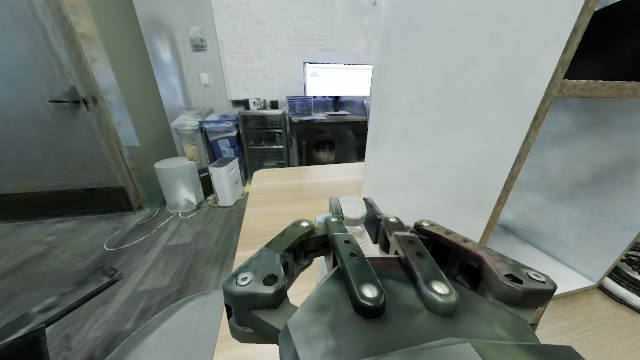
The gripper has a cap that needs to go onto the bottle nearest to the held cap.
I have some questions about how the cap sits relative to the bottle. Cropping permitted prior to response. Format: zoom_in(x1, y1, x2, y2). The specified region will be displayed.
zoom_in(320, 170, 420, 270)
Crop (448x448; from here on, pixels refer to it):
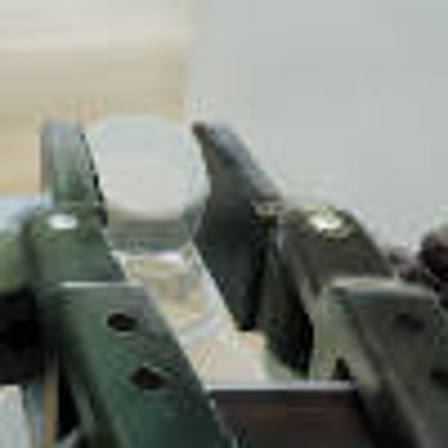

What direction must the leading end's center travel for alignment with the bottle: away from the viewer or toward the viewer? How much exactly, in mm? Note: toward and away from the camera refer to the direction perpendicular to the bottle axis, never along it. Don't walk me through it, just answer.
Away, 2.6 mm

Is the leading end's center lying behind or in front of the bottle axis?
In front

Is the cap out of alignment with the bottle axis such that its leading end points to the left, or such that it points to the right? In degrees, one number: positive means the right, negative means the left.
-4

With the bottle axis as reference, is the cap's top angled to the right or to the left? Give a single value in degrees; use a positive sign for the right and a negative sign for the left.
+4

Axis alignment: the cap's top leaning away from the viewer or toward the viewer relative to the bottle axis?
Toward

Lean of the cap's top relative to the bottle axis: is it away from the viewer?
No

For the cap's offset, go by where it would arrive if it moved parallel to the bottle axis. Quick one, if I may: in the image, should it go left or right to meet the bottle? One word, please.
right

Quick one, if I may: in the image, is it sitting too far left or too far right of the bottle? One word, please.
left
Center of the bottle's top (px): (153, 244)
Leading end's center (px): (135, 200)
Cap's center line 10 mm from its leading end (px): (143, 164)
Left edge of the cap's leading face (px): (69, 188)
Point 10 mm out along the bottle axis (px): (158, 201)
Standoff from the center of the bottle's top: 11.5 mm
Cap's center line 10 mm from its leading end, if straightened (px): (139, 154)
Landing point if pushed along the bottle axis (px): (131, 249)
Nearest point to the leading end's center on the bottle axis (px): (158, 195)
